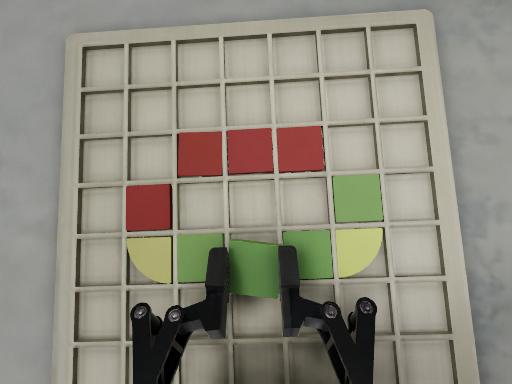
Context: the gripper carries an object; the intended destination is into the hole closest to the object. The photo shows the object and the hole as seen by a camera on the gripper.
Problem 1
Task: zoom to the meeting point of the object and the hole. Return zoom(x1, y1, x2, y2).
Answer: zoom(180, 210, 290, 320)
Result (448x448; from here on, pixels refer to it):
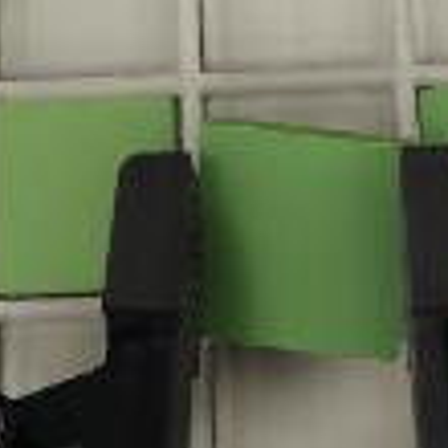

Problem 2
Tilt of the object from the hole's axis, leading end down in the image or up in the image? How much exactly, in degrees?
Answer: Hard to tell from this view: somewhere between 25° up and 8° down. I'd look again from closer, or from another side.

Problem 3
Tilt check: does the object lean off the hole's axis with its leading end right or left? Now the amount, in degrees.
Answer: Can't tell exactly from this view: probably between 23° left and 11° right. I'd look again from closer, or from another side.

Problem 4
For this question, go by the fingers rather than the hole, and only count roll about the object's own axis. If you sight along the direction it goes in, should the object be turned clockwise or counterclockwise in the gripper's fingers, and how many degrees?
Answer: Counterclockwise, 9 degrees

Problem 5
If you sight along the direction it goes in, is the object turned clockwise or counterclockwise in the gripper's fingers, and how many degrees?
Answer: Clockwise, 9 degrees

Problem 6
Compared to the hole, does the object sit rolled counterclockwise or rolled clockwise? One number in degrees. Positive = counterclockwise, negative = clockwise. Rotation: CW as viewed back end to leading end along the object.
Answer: -9

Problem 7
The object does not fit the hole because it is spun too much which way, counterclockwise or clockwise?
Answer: clockwise

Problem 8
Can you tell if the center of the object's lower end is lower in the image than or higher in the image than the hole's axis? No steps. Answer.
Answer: lower

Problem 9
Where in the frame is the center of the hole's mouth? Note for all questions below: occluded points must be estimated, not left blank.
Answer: (301, 190)

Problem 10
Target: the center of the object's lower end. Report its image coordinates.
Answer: (302, 232)

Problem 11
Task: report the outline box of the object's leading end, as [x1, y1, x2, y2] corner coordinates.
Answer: [183, 114, 423, 349]

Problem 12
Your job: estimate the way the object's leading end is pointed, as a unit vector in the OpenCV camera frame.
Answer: [0.03, -0.09, 1.00]

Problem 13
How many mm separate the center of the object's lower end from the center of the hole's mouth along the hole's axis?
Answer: Hard to tell when looking along the axis: probably 10 to 26 mm. A look from the side would settle it.

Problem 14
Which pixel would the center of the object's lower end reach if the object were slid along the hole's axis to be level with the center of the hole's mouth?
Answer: (309, 211)
